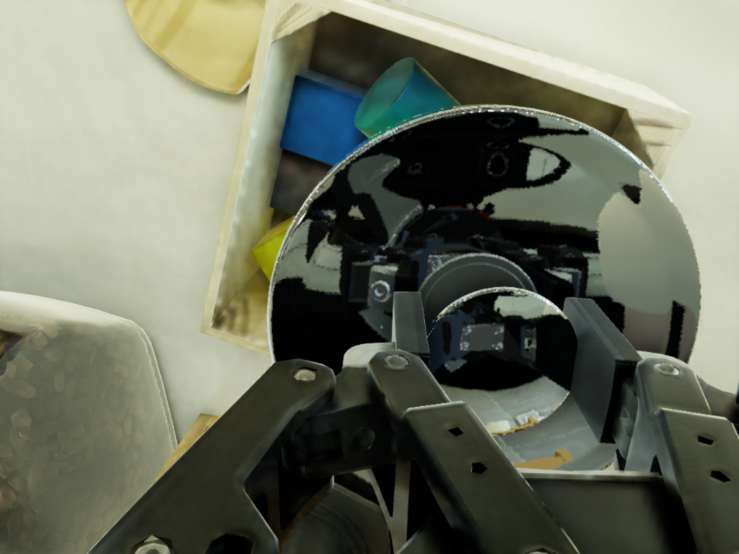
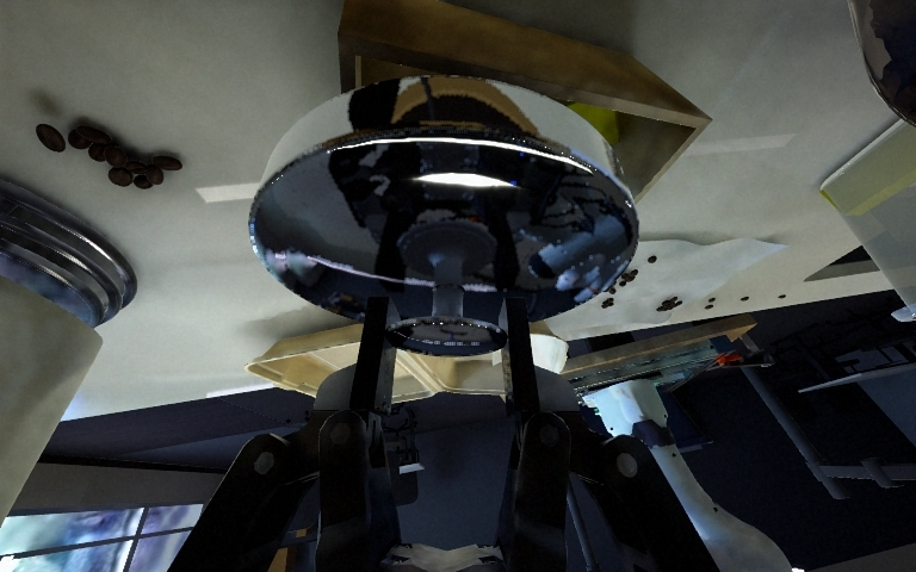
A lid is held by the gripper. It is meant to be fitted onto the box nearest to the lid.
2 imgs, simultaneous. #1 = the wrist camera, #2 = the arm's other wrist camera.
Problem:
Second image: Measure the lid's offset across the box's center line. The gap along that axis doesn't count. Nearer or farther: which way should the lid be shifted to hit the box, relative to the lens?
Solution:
Farther
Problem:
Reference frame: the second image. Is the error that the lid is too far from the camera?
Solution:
No
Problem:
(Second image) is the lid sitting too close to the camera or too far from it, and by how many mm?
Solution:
too close to the camera, 20 mm
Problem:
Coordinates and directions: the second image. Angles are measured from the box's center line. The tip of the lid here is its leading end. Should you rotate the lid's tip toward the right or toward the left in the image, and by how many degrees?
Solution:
Toward the left, 11°
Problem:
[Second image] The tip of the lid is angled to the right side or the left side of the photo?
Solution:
It is angled to the right side.
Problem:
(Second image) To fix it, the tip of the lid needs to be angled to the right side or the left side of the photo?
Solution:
It needs to be angled to the left side.
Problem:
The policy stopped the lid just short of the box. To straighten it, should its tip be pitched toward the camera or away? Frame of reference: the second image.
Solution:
Its tip should be pitched away from the camera.
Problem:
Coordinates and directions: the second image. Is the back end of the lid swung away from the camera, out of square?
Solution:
Yes
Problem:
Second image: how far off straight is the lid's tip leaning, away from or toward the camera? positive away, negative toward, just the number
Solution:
-6°
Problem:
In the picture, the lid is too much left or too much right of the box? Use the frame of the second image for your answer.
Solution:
Too much left
